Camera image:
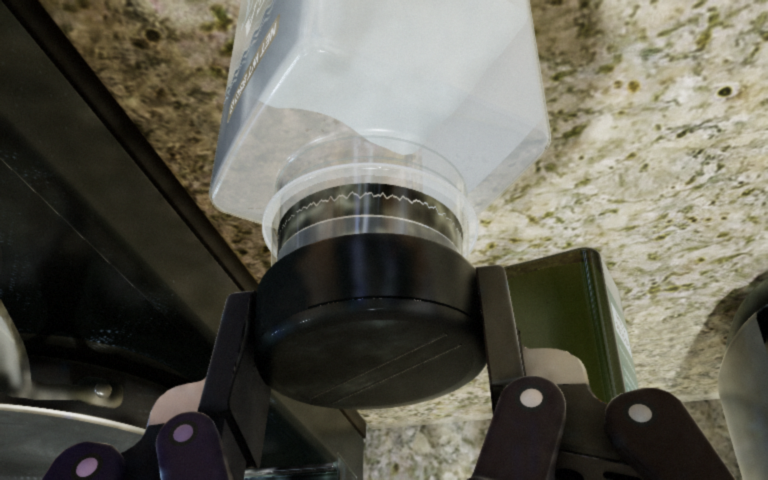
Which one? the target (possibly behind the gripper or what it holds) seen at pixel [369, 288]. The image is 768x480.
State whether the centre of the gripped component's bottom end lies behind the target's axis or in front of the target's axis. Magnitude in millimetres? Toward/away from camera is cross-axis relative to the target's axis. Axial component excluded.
0.2 mm behind

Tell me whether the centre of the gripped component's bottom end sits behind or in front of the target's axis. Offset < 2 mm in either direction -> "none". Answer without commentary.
none

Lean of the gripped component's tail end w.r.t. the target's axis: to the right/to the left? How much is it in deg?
3.4 degrees right

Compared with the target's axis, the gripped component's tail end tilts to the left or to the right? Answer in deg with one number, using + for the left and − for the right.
-3.4

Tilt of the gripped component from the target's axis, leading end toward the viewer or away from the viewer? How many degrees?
0.0 degrees
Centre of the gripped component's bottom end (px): [369, 294]
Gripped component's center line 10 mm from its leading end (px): [371, 331]
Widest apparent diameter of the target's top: 198 px
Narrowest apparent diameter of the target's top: 101 px
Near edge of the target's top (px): [370, 231]
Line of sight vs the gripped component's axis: 60.0 degrees
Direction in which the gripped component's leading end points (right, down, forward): [-0.06, -0.83, 0.56]
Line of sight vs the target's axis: 59.5 degrees
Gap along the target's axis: 1.8 mm
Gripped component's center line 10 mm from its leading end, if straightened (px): [368, 331]
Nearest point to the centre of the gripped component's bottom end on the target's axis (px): [369, 294]
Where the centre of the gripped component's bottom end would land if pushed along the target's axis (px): [369, 288]
